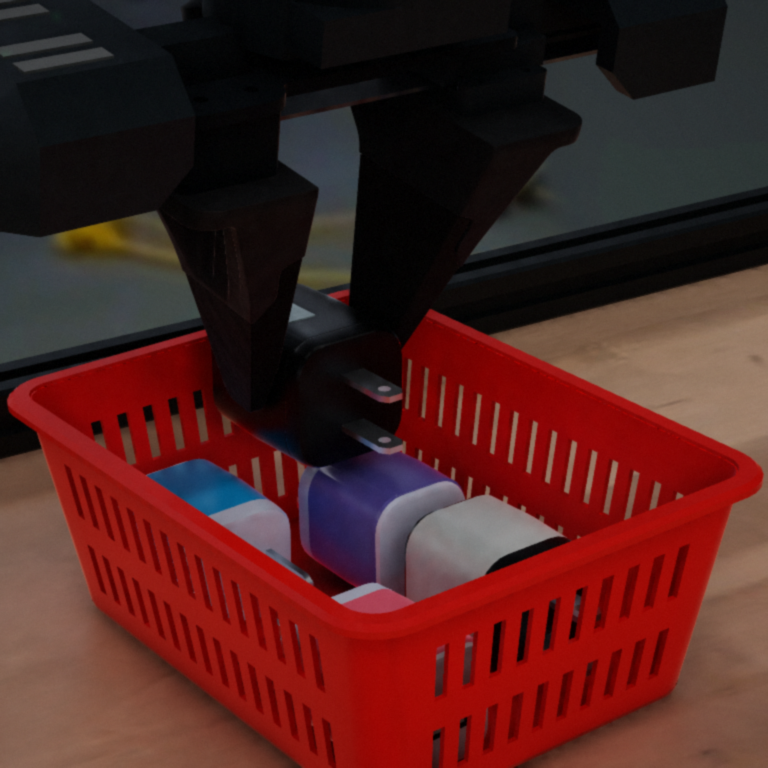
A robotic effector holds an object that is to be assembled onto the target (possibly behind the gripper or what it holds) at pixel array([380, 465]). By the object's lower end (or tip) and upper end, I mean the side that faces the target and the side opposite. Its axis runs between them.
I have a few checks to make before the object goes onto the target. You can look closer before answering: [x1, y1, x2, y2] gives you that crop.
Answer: [100, 230, 500, 630]
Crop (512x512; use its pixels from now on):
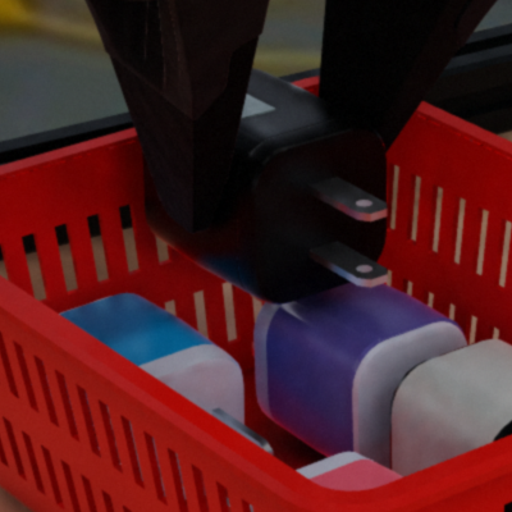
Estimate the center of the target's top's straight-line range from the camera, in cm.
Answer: 49.4 cm
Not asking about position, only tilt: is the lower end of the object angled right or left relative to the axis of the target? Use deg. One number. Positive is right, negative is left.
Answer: -0.8
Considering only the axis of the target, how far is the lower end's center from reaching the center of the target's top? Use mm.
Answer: 3.1 mm
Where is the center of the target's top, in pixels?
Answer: (359, 300)
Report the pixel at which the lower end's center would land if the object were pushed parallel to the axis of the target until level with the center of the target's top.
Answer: (265, 277)
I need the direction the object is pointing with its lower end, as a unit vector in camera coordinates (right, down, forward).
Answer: [0.00, 0.91, 0.41]
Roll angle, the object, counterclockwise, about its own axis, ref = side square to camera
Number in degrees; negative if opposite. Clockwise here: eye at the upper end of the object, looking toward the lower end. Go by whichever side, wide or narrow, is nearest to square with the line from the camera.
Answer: 34.5
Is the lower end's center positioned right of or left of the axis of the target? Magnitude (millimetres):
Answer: left, 17.3 mm
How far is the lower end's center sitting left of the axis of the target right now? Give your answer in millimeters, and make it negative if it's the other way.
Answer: 17.3
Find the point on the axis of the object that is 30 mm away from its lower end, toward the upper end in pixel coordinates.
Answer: (261, 114)
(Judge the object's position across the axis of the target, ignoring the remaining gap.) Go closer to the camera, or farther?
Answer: Closer.
